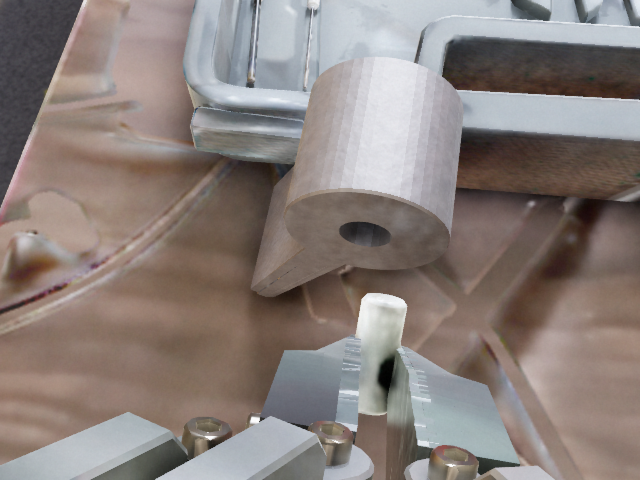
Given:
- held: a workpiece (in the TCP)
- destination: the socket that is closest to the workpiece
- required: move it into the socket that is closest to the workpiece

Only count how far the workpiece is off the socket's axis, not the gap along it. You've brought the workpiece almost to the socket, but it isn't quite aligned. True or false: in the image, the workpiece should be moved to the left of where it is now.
True
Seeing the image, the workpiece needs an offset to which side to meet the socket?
The left
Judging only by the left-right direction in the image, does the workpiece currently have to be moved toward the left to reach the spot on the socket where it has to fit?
Yes
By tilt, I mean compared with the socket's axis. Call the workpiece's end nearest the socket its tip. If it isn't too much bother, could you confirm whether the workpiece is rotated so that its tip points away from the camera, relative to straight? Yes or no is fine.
No
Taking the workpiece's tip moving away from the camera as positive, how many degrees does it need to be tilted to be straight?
34°
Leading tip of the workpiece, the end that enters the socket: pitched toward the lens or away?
Toward the lens
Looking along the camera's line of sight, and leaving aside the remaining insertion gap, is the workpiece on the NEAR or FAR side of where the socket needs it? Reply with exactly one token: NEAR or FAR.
NEAR
